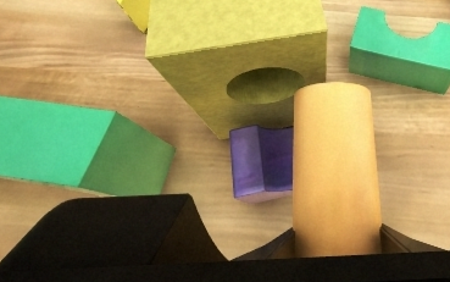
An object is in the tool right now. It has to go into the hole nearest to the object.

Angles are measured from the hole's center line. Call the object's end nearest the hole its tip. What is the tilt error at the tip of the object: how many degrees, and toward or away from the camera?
7.6° toward the camera
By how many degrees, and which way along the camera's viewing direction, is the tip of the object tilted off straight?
7.6° toward the camera
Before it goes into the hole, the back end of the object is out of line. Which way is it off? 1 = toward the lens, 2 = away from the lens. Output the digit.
2
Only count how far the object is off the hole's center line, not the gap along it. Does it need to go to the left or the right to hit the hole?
left
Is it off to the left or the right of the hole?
right
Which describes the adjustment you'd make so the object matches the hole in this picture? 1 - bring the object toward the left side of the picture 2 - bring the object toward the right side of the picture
1
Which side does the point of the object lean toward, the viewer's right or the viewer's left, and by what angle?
The viewer's right, 10.1°
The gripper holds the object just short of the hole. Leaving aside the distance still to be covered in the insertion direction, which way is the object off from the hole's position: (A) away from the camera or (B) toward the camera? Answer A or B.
B
